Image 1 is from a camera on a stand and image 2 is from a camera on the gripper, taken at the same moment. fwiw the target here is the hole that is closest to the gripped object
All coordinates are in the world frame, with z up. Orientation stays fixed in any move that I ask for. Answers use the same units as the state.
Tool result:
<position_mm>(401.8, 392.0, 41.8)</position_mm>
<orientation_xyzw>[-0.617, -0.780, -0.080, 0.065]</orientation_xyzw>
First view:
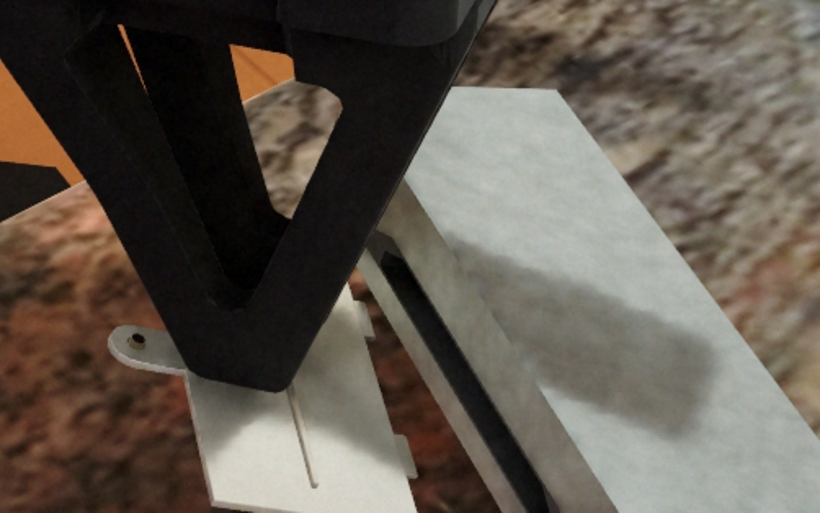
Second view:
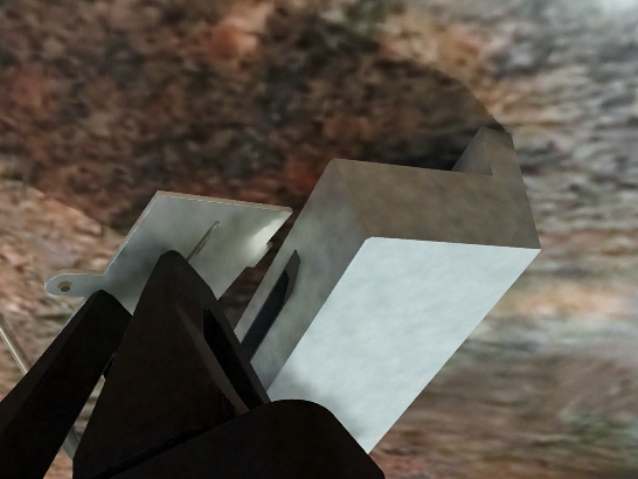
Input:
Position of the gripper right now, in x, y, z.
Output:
(401.8, 392.0, 41.8)
